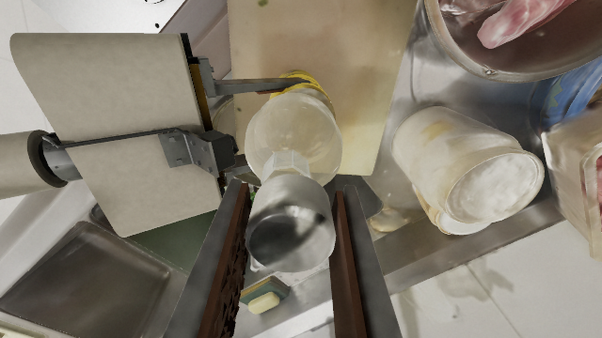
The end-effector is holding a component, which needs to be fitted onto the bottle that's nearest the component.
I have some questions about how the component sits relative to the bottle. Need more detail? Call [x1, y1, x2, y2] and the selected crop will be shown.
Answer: [200, 90, 380, 270]
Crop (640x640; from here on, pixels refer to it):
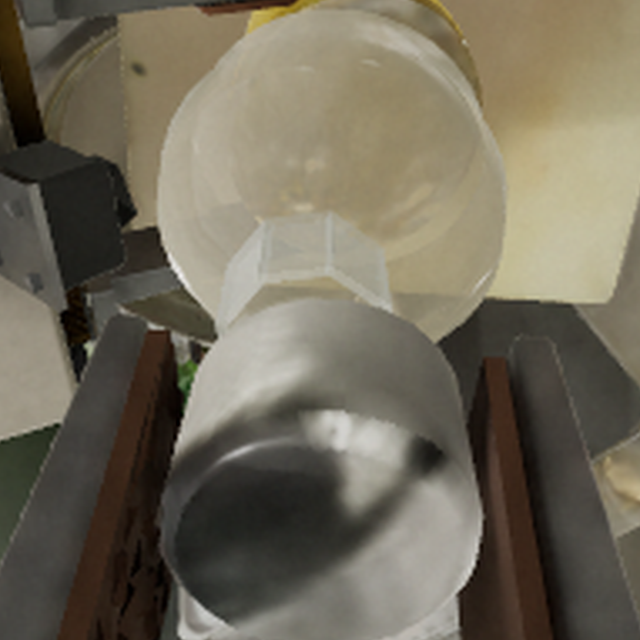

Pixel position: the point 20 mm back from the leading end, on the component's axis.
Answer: [320, 556]

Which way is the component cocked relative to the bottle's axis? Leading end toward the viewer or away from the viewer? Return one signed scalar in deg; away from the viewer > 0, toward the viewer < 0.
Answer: 1

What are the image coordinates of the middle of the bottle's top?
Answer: [307, 345]

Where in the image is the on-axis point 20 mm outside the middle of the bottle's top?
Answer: [302, 448]

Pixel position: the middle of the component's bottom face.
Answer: [326, 413]

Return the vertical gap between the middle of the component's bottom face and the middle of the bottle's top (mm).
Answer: 18.0 mm

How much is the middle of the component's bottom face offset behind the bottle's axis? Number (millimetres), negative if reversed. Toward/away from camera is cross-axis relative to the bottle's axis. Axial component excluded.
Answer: -3.4

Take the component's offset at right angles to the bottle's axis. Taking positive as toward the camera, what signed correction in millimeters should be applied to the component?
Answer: -3.4 mm

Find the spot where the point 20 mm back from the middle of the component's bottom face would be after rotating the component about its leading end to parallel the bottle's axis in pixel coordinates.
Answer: [325, 557]

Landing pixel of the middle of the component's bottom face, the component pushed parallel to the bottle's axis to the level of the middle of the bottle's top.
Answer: [326, 324]

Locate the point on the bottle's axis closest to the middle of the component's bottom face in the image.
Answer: [303, 436]
